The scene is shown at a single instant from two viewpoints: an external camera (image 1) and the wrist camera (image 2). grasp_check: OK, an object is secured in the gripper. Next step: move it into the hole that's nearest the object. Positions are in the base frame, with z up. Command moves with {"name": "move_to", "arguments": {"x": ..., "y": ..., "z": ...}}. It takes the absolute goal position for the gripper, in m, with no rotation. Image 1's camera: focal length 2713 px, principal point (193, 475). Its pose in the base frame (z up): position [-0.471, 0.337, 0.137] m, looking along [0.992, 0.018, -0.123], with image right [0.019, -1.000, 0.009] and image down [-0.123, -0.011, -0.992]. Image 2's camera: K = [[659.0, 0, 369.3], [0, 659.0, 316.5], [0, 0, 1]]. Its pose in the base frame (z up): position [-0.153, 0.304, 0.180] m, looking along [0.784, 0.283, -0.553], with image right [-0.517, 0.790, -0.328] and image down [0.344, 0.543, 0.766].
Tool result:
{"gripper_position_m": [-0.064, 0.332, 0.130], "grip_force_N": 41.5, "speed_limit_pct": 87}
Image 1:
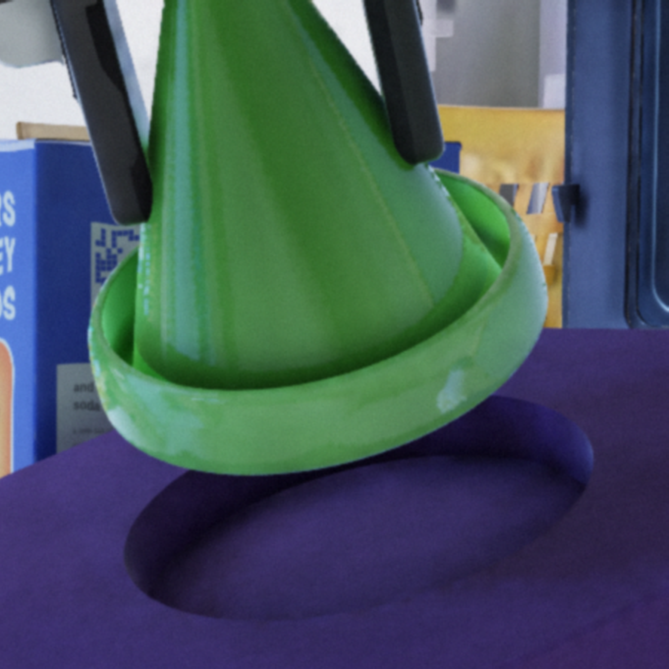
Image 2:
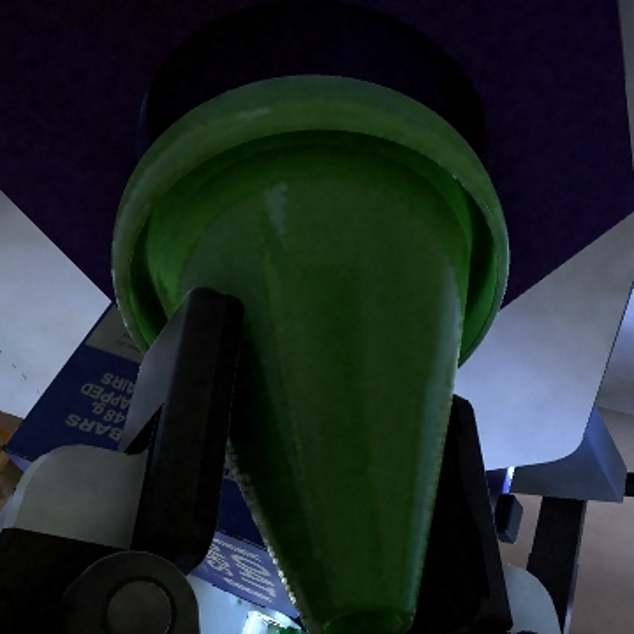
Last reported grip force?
41.5 N
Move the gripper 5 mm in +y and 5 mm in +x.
{"name": "move_to", "arguments": {"x": -0.059, "y": 0.337, "z": 0.130}}
